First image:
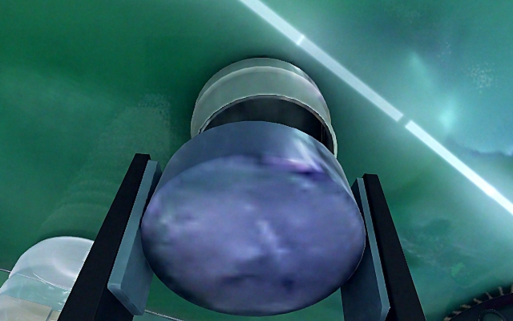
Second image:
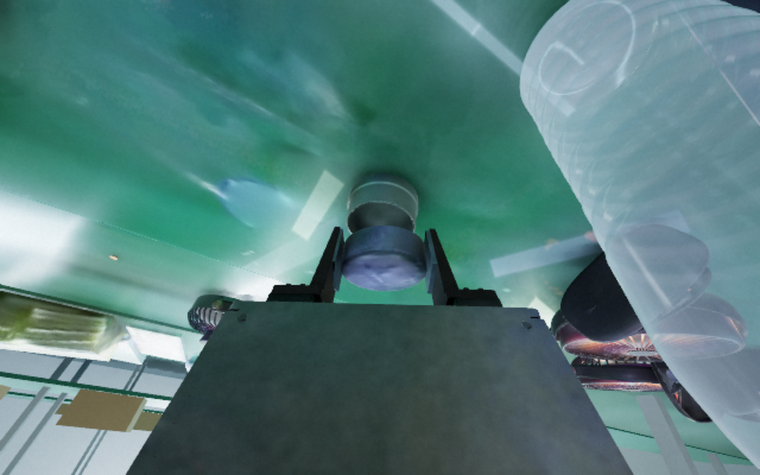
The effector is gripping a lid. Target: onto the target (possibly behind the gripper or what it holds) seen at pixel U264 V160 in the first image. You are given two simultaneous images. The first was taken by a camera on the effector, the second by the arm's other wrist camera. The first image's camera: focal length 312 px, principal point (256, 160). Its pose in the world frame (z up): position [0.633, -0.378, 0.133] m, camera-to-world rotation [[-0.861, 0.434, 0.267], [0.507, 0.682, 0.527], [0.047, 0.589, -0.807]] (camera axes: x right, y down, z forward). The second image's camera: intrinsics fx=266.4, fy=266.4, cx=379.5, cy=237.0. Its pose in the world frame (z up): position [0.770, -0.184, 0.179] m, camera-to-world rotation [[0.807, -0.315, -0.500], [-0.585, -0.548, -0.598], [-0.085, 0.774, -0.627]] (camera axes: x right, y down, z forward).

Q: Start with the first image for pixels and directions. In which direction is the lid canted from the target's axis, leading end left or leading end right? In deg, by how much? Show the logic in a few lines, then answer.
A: Leading end at (253, 206)
20 mm back along its center line: (252, 254)
If it were straight, that would be at (256, 257)
The difference has a component of 3.6 px left
At about 3.59 px/mm, that's 3.6 / 3.59 = 1.0 mm
Its back end leans asin(1.0 / 20) = 3° that way, so its leading end points right
Final answer: Right, 3°
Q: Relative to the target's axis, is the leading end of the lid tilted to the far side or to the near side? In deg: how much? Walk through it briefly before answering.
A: Leading end at (253, 206)
20 mm back along its center line: (252, 254)
If it were straight, that would be at (256, 257)
The difference has a component of 3.1 px to the near side
At about 2.26 px/mm, that's 3.1 / 2.26 = 1.4 mm
Its back end leans asin(1.4 / 20) = 4° that way, so its leading end points to the far side
Final answer: Far side, 4°
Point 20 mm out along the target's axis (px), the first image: (267, 194)
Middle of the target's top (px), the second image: (380, 226)
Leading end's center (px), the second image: (384, 250)
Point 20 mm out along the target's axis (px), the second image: (378, 245)
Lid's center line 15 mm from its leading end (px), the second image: (383, 267)
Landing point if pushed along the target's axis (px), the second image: (386, 225)
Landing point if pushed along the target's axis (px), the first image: (251, 161)
